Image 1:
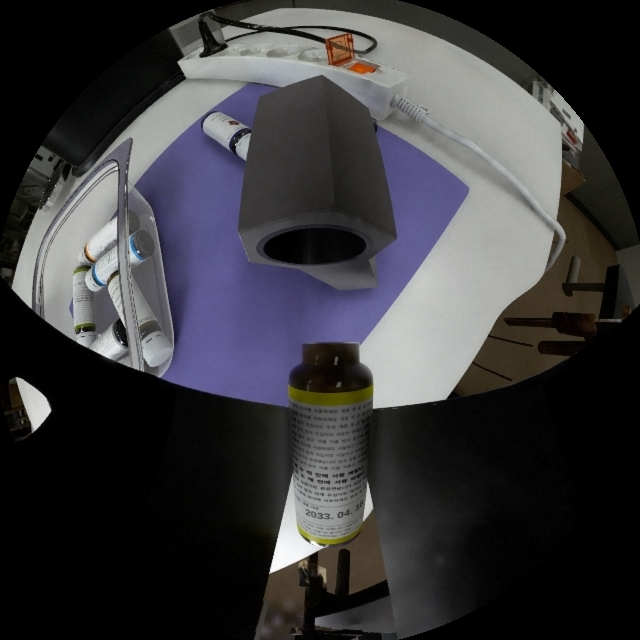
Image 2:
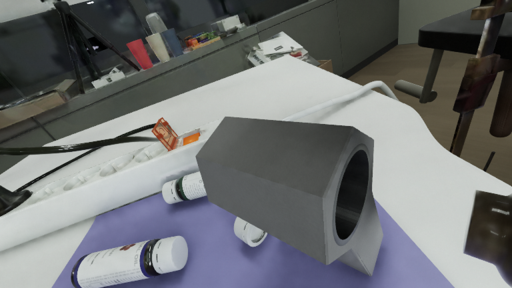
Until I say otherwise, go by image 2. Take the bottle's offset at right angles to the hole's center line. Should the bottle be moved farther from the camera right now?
No
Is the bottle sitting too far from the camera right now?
Yes
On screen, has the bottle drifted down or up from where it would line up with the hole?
Up
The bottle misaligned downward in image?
No
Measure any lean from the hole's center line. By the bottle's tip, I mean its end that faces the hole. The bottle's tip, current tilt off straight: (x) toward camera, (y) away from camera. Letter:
y
